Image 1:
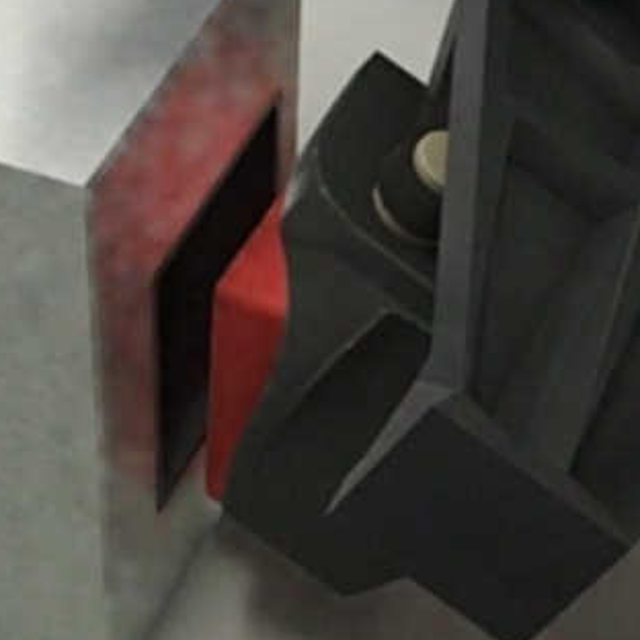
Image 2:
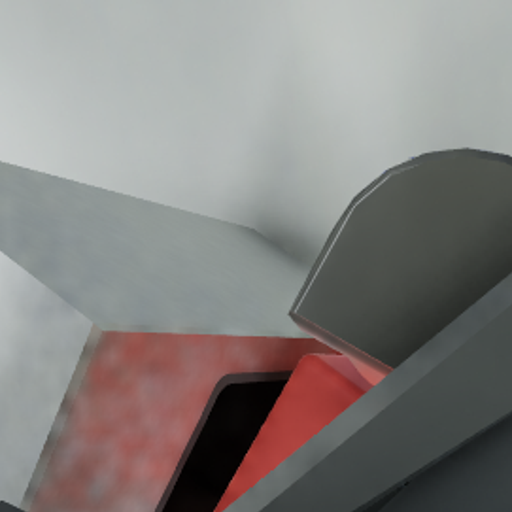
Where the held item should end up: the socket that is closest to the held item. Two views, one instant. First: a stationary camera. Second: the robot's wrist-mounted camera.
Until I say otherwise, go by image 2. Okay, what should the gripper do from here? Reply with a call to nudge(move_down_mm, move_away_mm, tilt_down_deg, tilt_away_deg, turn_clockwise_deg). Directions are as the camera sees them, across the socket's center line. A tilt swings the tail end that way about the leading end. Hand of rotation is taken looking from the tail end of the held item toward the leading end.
nudge(10.1, -3.8, -1, -2, -2)
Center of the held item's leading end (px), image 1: [262, 312]
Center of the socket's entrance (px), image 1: [219, 300]
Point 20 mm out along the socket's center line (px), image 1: [366, 345]
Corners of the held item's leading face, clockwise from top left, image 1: [324, 125], [306, 334], [199, 500], [209, 286]
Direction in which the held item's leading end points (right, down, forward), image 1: [-0.91, -0.29, 0.30]
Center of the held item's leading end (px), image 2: [302, 439]
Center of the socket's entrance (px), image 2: [247, 471]
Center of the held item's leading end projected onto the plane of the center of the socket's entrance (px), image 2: [290, 430]
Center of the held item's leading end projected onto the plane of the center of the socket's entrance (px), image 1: [242, 306]
